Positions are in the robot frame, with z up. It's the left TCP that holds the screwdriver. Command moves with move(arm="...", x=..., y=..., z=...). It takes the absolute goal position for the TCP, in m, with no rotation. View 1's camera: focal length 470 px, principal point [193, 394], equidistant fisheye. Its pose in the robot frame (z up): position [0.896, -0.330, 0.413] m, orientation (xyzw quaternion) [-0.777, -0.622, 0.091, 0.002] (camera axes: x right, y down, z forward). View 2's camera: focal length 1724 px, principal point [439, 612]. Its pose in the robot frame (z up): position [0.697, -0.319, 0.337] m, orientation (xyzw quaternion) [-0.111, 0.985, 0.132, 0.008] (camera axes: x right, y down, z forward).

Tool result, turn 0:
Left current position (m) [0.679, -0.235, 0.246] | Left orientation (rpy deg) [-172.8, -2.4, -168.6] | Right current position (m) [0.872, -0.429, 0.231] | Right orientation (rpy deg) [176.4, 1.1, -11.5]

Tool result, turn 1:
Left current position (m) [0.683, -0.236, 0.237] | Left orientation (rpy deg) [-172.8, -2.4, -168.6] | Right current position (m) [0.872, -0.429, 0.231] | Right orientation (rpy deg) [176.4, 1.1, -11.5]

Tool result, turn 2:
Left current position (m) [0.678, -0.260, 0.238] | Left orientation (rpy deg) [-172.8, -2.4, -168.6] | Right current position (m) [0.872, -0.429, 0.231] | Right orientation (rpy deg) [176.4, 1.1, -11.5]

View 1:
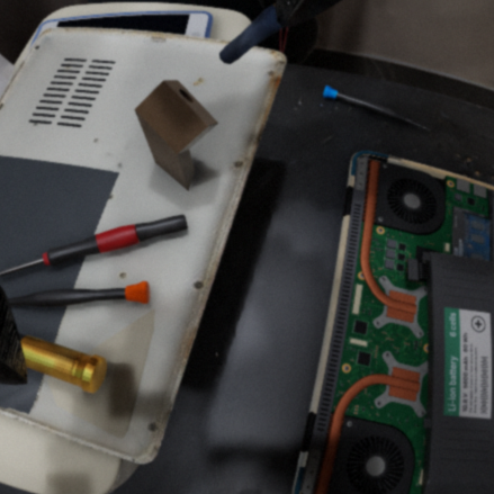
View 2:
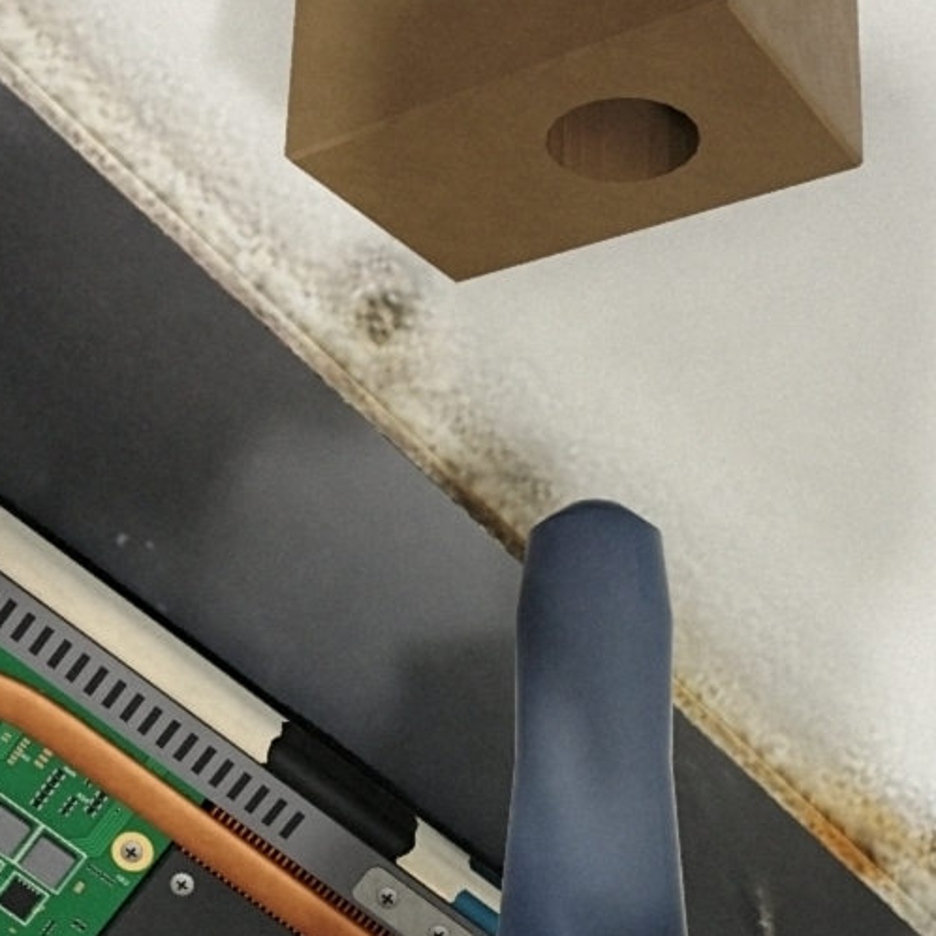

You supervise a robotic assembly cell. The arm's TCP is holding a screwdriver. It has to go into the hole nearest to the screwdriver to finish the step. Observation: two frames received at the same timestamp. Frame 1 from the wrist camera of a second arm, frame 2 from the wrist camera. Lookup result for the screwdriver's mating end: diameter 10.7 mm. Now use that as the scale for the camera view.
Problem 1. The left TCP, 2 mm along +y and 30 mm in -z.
move(arm="left", x=0.678, y=-0.258, z=0.208)
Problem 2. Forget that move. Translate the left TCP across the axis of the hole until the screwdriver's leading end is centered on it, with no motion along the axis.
move(arm="left", x=0.676, y=-0.258, z=0.235)
